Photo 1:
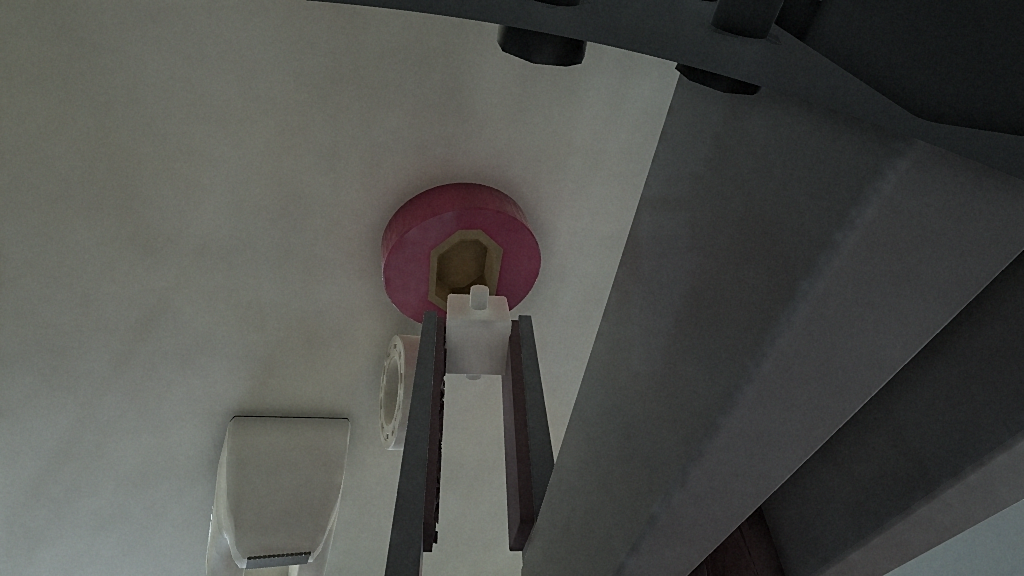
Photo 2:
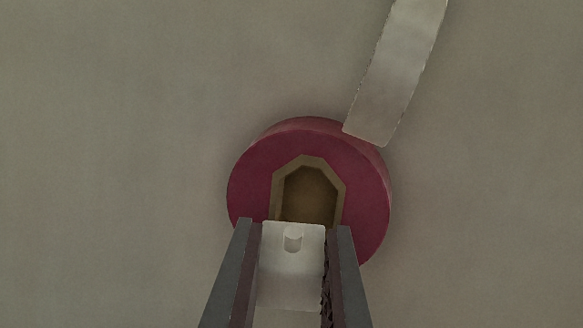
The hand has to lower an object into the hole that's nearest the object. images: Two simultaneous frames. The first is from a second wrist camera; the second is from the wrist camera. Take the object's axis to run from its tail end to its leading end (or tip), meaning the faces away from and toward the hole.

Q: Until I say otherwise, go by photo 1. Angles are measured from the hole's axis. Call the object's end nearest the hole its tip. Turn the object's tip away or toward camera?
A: toward

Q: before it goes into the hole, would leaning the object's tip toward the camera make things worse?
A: no

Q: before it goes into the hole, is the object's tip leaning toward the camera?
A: no

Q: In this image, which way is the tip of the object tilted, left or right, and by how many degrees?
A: Right, 5 degrees

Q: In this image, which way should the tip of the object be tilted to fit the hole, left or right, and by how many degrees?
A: Left, 5 degrees
